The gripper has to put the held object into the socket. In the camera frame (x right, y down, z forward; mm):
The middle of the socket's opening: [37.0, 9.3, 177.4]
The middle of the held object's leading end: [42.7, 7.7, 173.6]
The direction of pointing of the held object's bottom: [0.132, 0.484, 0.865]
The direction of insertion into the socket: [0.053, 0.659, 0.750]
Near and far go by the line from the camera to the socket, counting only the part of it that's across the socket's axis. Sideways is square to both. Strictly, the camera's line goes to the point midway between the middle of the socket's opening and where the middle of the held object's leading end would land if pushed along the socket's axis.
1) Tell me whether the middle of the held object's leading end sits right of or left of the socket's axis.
Right
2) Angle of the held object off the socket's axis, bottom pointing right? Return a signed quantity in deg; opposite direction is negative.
1
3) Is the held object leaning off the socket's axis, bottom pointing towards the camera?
No
